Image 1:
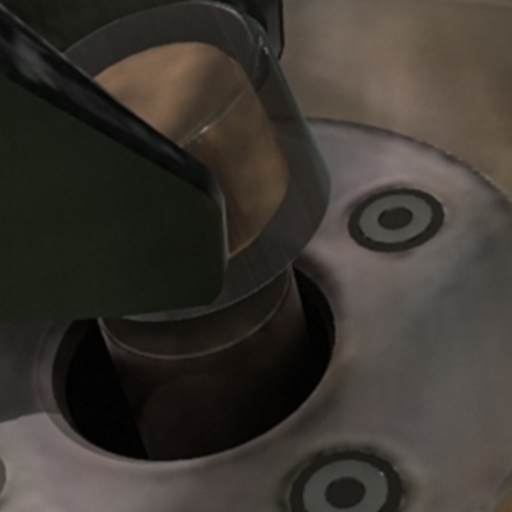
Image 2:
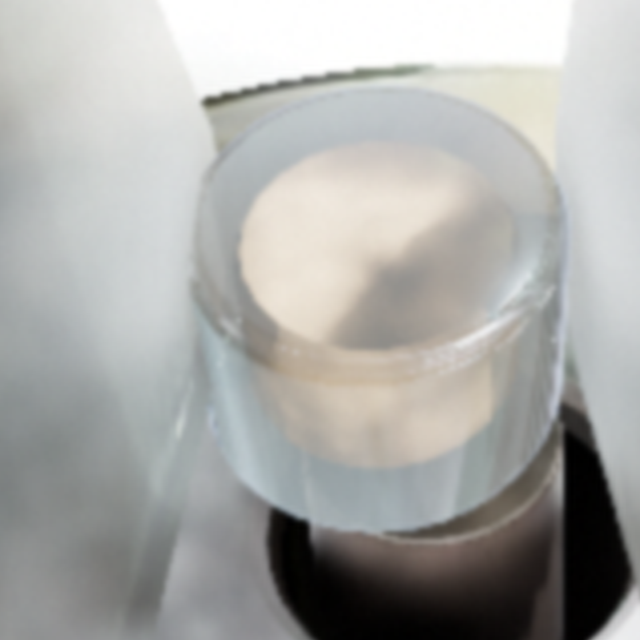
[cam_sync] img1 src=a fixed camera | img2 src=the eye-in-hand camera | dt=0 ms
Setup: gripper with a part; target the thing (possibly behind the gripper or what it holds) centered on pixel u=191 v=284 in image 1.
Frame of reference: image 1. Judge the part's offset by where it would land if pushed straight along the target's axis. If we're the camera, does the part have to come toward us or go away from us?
toward us
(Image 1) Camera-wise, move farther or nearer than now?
Nearer
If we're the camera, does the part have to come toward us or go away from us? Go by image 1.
toward us
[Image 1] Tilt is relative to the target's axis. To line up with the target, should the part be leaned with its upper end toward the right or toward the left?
Its upper end should be leaned toward the right.
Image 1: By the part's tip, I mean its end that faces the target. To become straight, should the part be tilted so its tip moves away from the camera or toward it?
It should be tilted so its tip moves away from the camera.
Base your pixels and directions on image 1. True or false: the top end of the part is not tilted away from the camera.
False
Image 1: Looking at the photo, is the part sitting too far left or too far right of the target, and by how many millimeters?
Too far right, 2.7 mm
